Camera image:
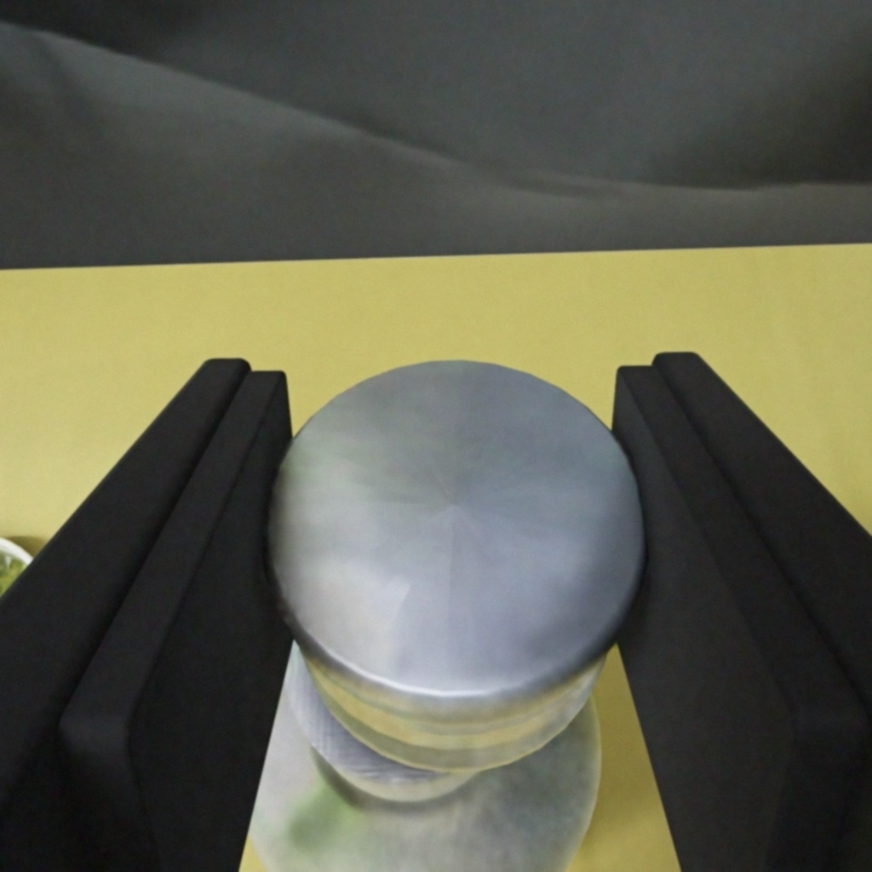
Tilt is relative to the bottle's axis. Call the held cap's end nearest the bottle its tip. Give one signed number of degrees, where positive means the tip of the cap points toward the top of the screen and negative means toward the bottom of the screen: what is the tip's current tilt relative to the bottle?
-4
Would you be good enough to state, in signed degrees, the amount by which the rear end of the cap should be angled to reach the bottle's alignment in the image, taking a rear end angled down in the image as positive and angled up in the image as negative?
+4°
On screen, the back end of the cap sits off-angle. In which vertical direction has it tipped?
Up
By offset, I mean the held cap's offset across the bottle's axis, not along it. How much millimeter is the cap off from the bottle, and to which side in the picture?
5.9 mm to the right
